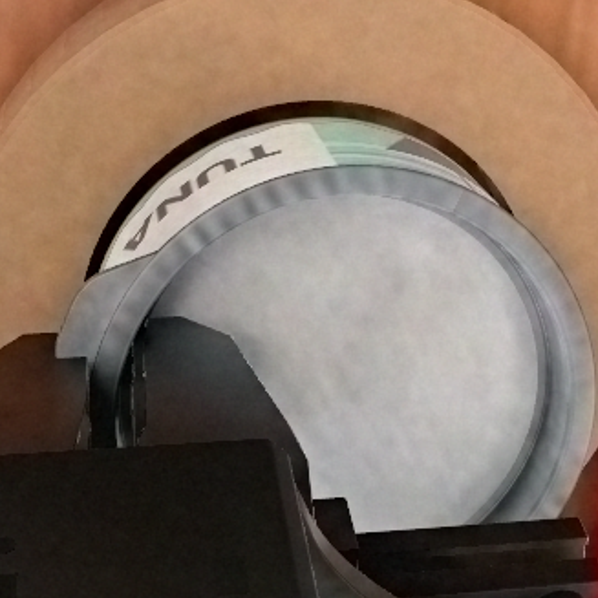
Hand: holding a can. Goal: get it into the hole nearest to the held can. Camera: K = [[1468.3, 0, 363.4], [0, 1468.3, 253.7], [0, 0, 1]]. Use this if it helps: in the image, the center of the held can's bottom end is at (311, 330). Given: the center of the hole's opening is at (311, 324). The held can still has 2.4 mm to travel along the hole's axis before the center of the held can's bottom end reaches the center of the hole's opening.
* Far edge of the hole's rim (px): (382, 508)
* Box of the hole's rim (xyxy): [79, 101, 532, 524]
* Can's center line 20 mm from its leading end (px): (334, 381)
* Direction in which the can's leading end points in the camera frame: [-0.19, -0.30, 0.94]
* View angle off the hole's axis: 24°
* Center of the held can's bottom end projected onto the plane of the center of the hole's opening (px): (308, 324)
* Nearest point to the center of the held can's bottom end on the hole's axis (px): (314, 330)
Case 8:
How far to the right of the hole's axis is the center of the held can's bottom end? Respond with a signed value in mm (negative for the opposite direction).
-0.4
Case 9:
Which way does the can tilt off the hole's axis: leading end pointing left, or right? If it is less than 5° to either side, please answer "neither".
neither
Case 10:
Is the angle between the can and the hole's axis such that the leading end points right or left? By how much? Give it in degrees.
1° left
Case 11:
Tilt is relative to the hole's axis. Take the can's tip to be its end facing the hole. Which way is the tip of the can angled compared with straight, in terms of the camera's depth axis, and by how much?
Away from the camera, 2°
